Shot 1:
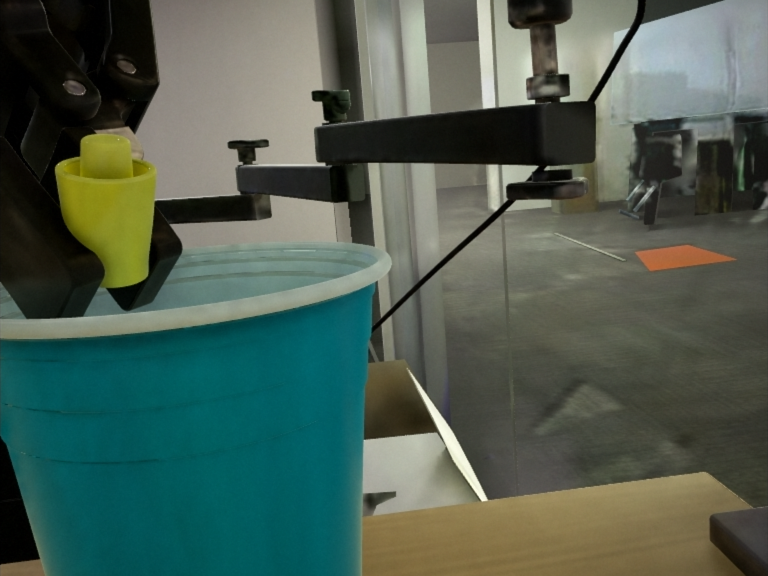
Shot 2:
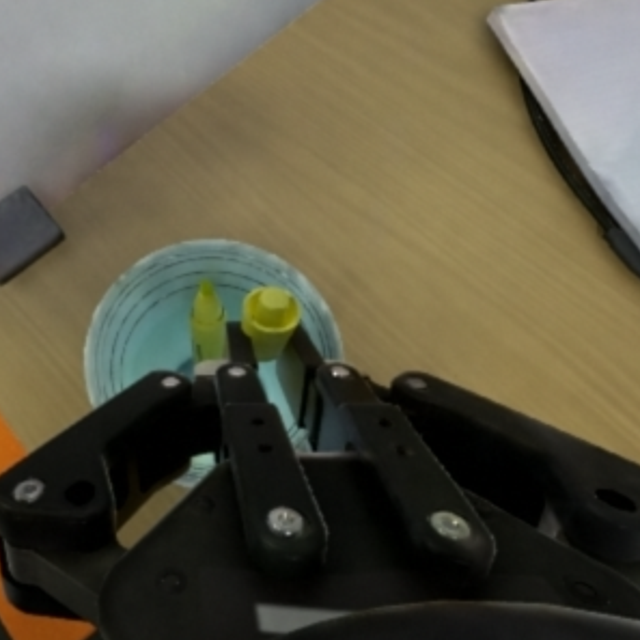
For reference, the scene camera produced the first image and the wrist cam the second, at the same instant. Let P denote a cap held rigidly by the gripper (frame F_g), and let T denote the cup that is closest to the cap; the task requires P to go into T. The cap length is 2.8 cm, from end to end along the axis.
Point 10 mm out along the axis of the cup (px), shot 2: (209, 346)

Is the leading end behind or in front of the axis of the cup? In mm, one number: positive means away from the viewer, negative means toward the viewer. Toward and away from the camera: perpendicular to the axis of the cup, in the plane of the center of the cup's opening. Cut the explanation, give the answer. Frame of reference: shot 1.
-13.2

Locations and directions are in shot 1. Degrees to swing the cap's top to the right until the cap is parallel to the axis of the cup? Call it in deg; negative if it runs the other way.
-6

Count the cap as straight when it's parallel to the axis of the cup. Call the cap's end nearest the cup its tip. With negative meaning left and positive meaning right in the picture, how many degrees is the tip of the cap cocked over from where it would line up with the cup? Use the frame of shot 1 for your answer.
-6°
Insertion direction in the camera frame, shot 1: [0.08, 0.98, 0.18]
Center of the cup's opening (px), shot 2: (209, 353)
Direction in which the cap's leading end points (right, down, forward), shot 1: [-0.10, 0.91, 0.40]
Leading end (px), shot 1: (110, 273)
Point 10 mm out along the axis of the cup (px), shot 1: (172, 228)
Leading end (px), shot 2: (261, 344)
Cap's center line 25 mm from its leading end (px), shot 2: (273, 303)
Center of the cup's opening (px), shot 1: (177, 272)
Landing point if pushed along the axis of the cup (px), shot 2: (261, 347)
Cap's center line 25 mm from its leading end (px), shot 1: (105, 153)

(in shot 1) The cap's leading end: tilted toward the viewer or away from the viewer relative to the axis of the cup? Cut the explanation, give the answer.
Away

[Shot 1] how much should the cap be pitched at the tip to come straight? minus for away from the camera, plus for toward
+15°
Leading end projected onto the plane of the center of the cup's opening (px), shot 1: (113, 288)
